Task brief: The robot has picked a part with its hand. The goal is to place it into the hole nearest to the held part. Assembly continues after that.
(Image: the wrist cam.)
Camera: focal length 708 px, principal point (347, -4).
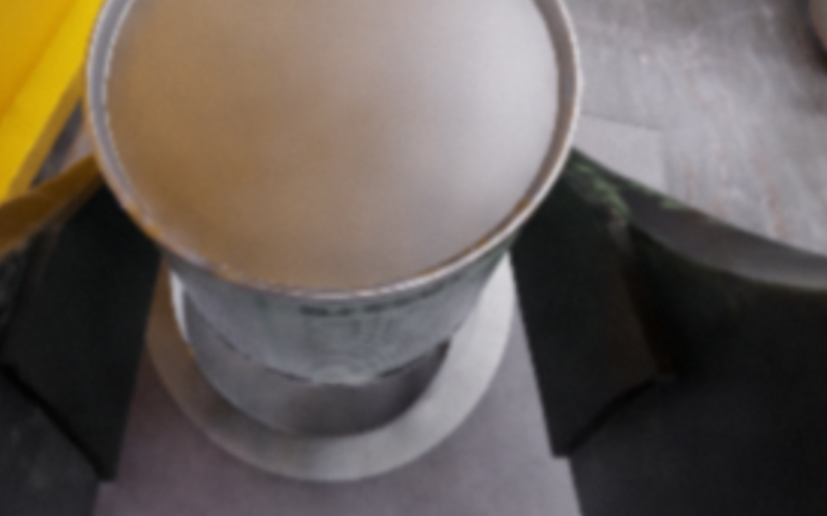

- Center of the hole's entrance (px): (330, 255)
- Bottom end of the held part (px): (336, 209)
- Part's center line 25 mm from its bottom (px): (335, 161)
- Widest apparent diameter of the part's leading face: 318 px
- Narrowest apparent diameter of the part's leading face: 312 px
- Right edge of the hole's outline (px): (481, 302)
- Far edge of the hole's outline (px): (368, 118)
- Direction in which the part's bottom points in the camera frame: [-0.01, 0.60, 0.80]
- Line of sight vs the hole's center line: 15°
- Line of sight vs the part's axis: 20°
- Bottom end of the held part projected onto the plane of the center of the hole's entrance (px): (329, 234)
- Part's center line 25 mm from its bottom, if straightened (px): (347, 166)
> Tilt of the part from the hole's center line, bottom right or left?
Right
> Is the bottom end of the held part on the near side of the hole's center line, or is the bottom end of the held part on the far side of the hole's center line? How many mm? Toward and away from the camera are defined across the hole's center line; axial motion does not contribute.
4 mm to the far side
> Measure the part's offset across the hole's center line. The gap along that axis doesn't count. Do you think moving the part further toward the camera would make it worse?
No
